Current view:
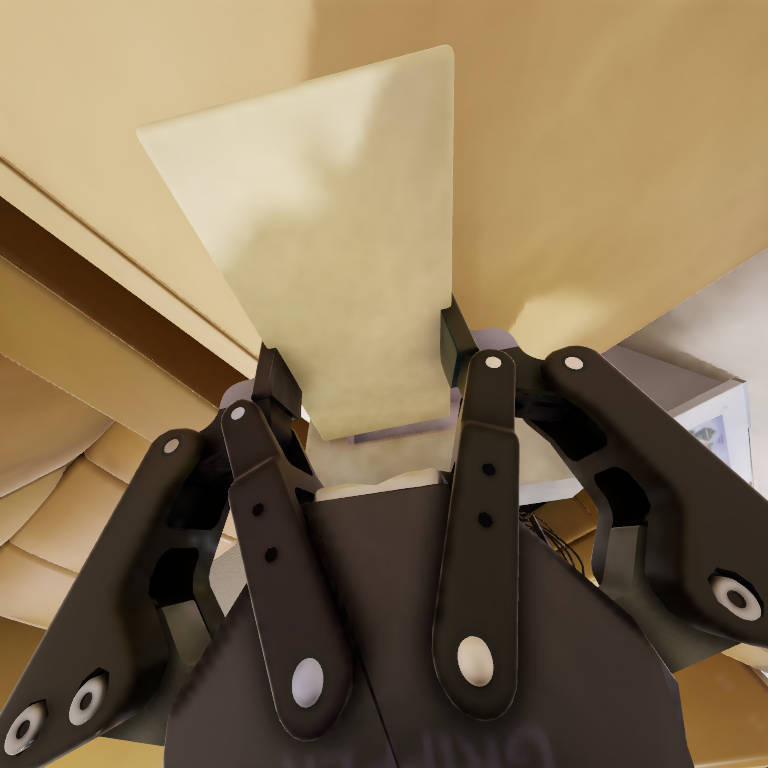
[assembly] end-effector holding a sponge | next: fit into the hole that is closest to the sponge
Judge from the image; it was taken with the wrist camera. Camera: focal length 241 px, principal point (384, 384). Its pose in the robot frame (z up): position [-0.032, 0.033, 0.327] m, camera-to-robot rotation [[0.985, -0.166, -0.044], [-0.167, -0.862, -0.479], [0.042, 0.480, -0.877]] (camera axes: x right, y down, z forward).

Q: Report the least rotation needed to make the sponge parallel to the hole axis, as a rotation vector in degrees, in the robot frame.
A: [3, 0, -1]

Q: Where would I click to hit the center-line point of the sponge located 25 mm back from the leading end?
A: (374, 380)

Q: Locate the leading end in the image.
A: (384, 413)

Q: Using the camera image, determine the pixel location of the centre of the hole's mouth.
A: (411, 412)

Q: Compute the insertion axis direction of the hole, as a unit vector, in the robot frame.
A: [0.00, -0.96, -0.29]

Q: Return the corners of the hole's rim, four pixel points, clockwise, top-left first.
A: (347, 403), (468, 382), (487, 422), (347, 445)

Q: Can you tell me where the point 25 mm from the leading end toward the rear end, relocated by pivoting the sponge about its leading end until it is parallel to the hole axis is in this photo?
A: (376, 382)

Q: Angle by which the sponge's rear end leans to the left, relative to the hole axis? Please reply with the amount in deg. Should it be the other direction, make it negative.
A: +2

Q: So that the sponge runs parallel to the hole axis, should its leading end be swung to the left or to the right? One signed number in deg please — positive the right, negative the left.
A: -2

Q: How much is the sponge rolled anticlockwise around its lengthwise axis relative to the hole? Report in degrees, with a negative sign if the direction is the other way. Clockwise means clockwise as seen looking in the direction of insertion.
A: +1

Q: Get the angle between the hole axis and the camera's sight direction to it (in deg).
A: 37

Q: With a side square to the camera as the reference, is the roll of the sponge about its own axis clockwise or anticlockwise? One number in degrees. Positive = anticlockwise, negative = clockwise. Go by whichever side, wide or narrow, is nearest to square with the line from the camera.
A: -6

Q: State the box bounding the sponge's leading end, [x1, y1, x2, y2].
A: [323, 387, 450, 442]

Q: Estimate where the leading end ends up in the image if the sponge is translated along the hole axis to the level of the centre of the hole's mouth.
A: (384, 415)

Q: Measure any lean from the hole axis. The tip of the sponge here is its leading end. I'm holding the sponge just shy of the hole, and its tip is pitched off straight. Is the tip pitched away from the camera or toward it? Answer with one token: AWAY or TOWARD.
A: TOWARD

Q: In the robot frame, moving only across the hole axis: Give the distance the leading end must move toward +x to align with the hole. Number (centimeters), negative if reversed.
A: +1.51
